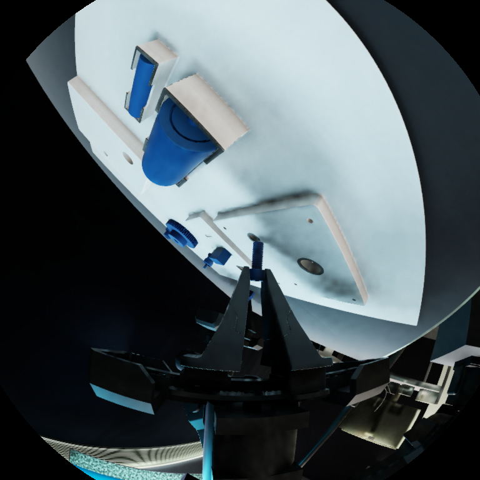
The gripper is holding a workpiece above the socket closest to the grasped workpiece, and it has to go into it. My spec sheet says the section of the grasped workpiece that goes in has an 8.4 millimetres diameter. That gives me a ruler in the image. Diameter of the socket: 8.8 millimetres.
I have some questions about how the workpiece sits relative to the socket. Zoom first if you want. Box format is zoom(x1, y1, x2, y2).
zoom(200, 220, 300, 320)
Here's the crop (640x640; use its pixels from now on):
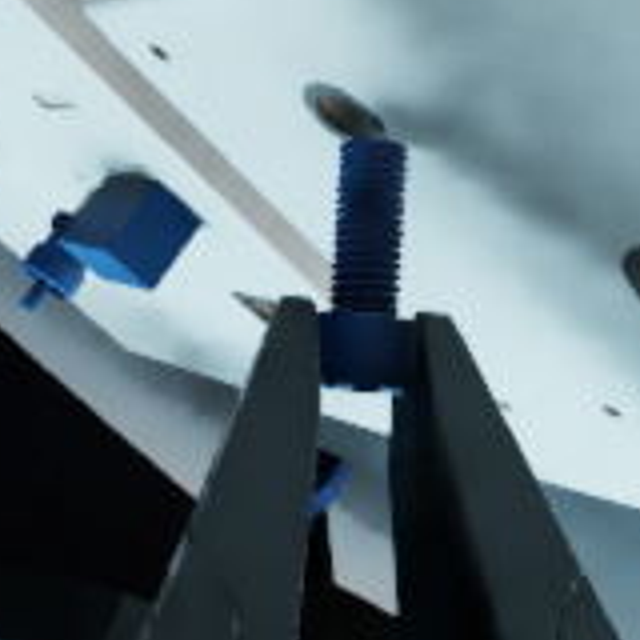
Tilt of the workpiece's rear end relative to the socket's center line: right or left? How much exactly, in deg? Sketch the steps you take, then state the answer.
Leading end at (374, 147)
20 mm back along its center line: (361, 316)
If it were straight, that would be at (282, 284)
The difference has a component of 84.6 px right
At about 8.83 px/mm, that's 84.6 / 8.83 = 9.6 mm
Its rear end leans asin(9.6 / 20) = 29° that way, so its leading end points left
Answer: Right, 29°
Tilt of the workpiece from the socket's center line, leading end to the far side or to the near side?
Near side
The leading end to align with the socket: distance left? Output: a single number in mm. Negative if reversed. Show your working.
Leading end at (374, 147), socket at (345, 118)
Gap along the axis ≈ 4.0 mm
Pushed straight in, it lands at (391, 121)
Its miss has a component of 40.4 px right
Scale that way ≈ 8.25 px/mm
Offset = 40.4 / 8.25 = 4.9 mm
Answer: 4.9
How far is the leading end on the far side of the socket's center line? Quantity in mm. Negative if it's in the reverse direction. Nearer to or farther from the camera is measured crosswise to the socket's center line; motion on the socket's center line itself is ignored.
-6.7
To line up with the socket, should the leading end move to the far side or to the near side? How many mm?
Far side, 6.7 mm
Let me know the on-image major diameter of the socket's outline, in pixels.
71 px
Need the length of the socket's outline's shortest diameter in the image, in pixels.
28 px
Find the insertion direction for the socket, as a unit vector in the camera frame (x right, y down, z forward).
[0.55, -0.76, 0.36]
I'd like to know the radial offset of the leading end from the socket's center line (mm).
8.3 mm
